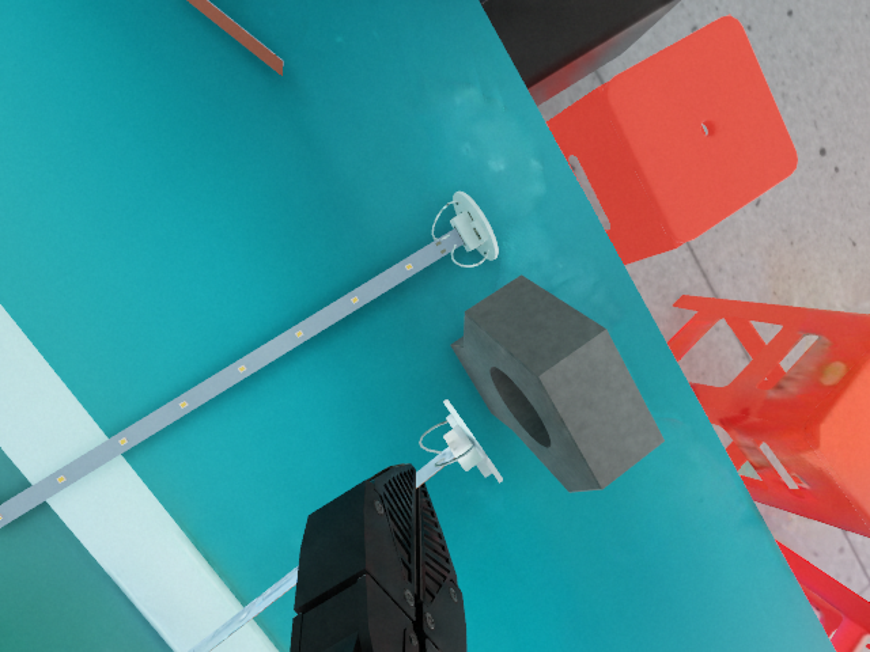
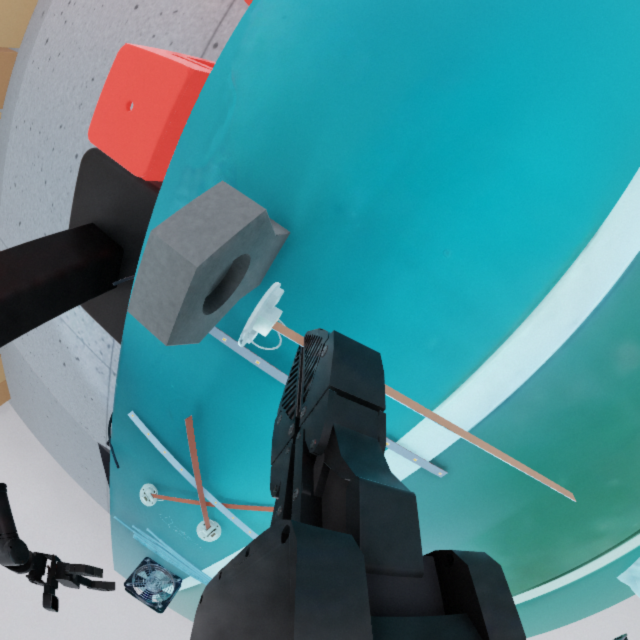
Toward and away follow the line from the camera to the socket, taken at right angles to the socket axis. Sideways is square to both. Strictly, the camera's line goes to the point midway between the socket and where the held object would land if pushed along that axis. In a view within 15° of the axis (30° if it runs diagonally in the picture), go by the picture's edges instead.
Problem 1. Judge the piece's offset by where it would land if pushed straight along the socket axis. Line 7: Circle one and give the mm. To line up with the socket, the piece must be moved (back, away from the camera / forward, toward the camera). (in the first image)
Back, away from the camera, 2.9 mm

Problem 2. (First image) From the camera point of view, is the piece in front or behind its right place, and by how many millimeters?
In front, 2.9 mm

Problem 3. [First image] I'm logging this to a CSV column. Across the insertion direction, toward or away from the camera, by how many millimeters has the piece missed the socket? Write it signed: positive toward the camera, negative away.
2.9

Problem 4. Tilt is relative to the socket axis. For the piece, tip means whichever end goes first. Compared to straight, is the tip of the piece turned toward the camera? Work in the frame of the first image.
Yes

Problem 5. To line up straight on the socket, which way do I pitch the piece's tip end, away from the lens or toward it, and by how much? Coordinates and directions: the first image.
Away from the lens, 6°

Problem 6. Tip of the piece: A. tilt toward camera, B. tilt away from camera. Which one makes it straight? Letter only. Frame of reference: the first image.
B
